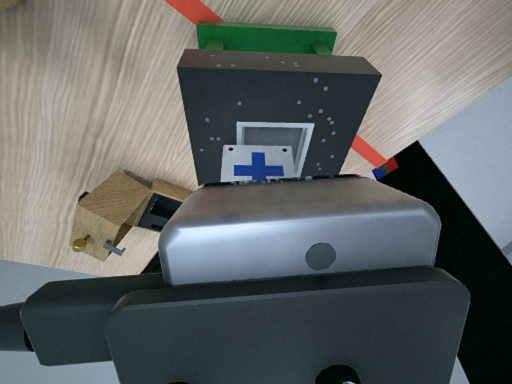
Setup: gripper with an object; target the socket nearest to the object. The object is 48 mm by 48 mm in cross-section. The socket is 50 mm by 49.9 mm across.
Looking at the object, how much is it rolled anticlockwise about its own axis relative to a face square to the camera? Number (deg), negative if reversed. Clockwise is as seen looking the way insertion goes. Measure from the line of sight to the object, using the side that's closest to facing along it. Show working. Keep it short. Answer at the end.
Across its leading end, its midline runs from (225, 165) to (286, 166)
Square to the camera, that would run from (225, 167) to (286, 165)
So it's rolled about 4° clockwise
So: -4
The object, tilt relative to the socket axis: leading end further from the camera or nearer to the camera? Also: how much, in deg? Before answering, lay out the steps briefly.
If it were straight, the object would be seen about 42° from end-on
It's seen about 50° from end-on
Its tail end leans 50 - 42 = 8° further from the camera, so its leading end points nearer to the camera
So: Nearer, 8°
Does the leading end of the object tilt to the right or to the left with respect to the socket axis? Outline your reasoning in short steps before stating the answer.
Leading end at (256, 166)
10 mm back along its center line: (256, 176)
If it were straight, that would be at (256, 175)
The difference has a component of 0.6 px to the left
At about 1.32 px/mm, that's 0.6 / 1.32 = 0.5 mm
Its tail end leans asin(0.5 / 10) = 3° that way, so its leading end points to the right
So: Right
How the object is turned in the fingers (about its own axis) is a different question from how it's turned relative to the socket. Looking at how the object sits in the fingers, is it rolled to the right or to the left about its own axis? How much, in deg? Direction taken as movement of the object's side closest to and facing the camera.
Left, 1°
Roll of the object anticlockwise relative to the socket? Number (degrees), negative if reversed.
+1
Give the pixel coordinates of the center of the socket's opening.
(271, 153)
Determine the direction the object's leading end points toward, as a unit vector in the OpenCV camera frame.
[-0.02, -0.83, 0.56]
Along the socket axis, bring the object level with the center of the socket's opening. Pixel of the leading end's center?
(255, 154)
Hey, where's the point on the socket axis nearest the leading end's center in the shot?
(273, 165)
